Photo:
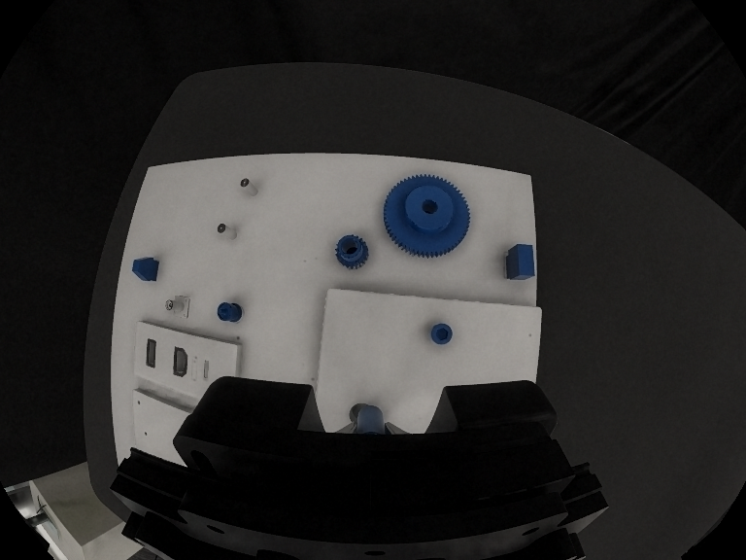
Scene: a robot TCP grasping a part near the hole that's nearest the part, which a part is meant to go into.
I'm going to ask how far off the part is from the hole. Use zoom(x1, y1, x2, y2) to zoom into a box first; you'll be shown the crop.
zoom(320, 370, 420, 470)
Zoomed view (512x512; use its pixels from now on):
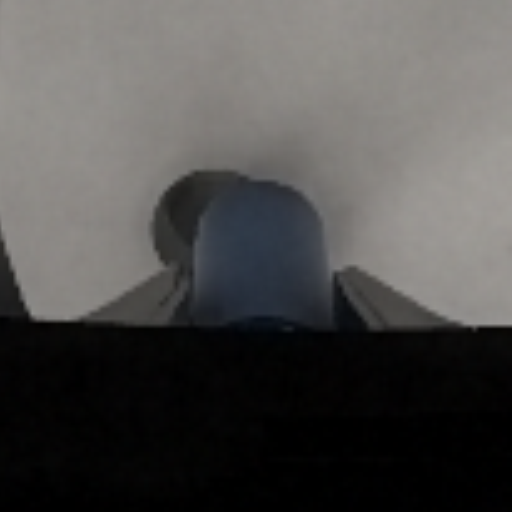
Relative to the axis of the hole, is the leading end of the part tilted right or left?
left
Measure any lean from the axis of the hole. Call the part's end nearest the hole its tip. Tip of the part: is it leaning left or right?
Left.
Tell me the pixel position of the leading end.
(260, 239)
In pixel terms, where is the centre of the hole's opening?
(217, 231)
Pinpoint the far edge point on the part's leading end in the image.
(245, 295)
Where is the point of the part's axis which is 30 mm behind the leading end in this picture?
(262, 321)
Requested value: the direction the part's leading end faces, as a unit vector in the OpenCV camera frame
[-0.01, 0.16, 0.99]
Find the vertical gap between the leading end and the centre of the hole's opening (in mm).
2 mm
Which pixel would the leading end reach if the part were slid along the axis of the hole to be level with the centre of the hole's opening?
(261, 234)
